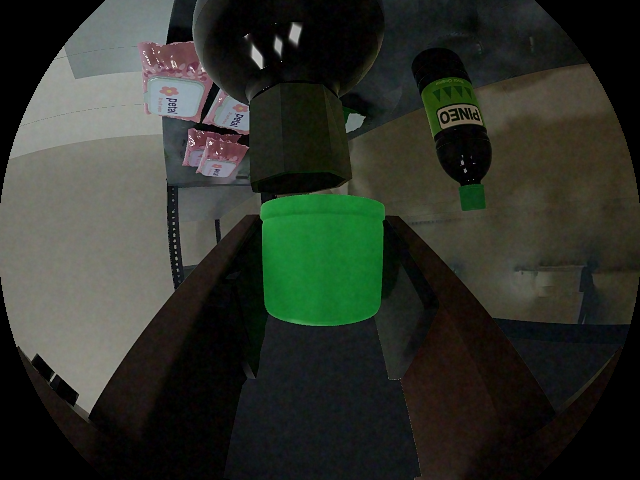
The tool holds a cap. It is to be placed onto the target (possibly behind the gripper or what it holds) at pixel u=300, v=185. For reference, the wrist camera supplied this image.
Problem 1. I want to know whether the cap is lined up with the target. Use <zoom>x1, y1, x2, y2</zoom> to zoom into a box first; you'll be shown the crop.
<zoom>200, 110, 440, 350</zoom>
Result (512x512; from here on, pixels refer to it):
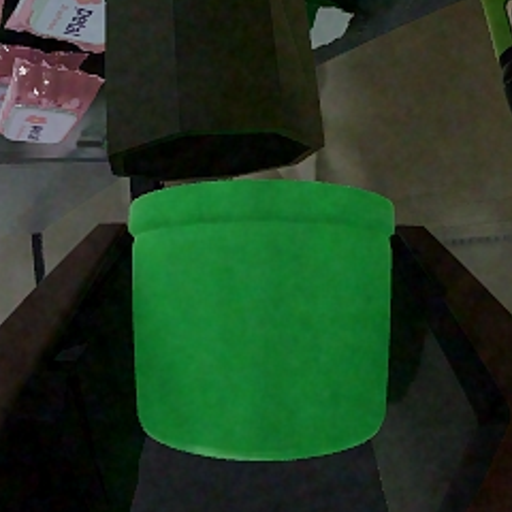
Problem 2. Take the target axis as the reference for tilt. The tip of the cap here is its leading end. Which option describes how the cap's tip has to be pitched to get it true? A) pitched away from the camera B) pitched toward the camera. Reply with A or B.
B
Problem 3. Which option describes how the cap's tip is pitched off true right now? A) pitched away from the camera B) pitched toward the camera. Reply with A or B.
A
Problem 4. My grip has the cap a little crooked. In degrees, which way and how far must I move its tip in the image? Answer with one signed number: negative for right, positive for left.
6°
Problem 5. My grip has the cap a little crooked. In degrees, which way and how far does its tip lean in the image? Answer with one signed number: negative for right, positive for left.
-6°
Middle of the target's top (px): (214, 160)
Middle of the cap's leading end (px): (261, 209)
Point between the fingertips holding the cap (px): (260, 312)
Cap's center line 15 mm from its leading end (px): (261, 338)
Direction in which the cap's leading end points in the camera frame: [0.00, -1.00, 0.03]
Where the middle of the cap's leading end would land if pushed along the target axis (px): (256, 160)
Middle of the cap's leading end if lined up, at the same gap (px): (219, 211)
